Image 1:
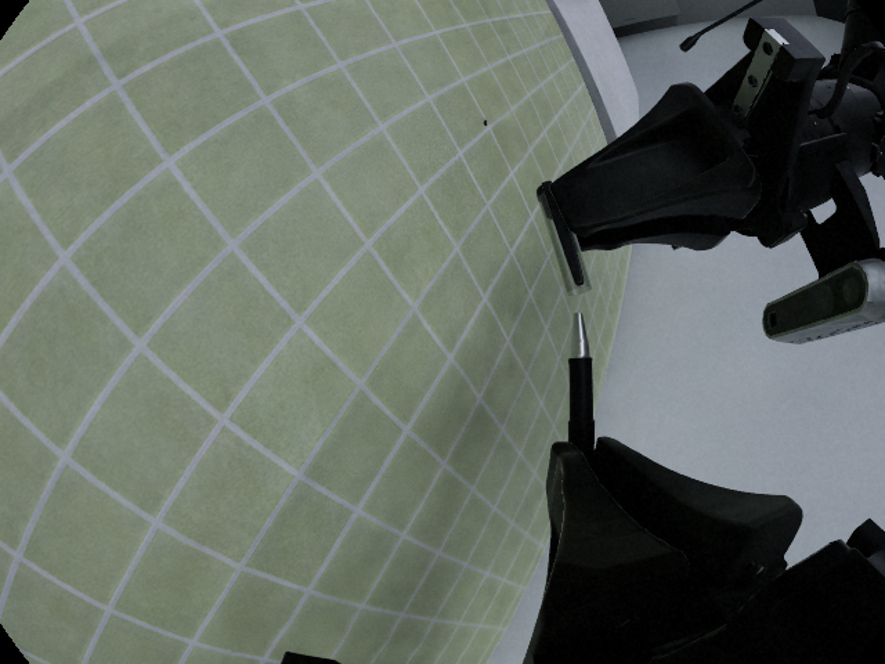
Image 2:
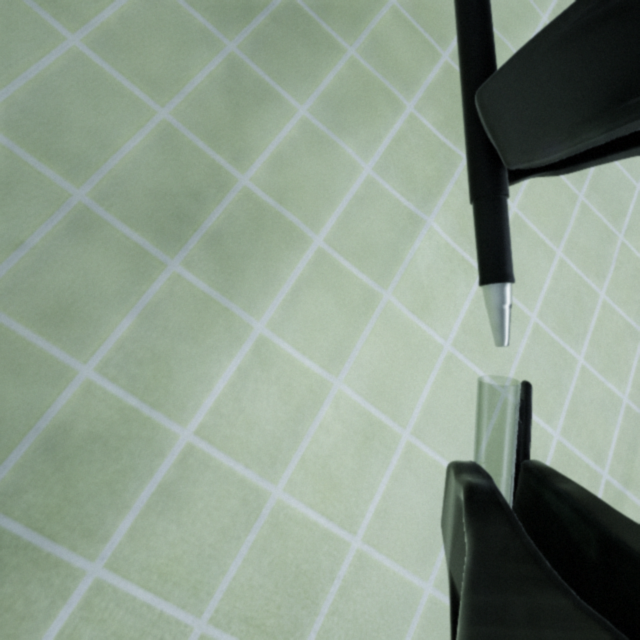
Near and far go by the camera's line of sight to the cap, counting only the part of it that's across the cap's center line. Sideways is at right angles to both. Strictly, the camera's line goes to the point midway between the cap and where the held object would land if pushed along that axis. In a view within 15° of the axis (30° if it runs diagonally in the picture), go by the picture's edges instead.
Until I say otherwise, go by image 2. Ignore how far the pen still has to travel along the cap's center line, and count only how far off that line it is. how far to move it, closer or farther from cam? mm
closer, 3.2 mm
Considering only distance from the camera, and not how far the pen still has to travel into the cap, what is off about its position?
It is too far from the camera
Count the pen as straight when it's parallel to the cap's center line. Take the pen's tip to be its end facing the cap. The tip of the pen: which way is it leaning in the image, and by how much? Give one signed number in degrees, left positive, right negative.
-8°
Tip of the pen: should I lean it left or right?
Left.
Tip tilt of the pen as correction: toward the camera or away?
As correction, the tip should be tilted 8° away from the camera.
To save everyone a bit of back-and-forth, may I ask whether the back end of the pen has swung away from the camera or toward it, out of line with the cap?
Away
